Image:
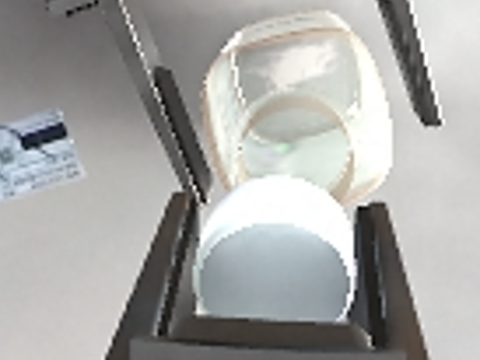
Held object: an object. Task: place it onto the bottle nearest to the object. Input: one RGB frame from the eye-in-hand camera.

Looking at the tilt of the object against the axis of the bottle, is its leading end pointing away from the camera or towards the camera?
towards
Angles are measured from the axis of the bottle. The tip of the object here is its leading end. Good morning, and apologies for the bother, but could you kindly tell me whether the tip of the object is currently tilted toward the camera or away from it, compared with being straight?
Toward
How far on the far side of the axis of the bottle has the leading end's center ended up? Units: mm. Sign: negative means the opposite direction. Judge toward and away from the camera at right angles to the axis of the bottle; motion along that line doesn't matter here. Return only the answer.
13.0
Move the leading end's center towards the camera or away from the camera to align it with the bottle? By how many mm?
13.0 mm towards
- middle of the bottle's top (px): (295, 166)
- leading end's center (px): (277, 243)
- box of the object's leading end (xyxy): [202, 176, 352, 304]
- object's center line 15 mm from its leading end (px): (275, 275)
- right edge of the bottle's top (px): (355, 167)
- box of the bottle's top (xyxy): [236, 108, 354, 222]
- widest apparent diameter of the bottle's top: 118 px
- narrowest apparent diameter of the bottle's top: 112 px
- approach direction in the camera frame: [0.04, -0.09, 1.00]
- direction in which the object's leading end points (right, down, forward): [0.06, -0.25, 0.97]
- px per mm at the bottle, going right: 3.6
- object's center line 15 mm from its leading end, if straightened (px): (275, 265)
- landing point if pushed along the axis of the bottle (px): (278, 210)
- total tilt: 9.7°
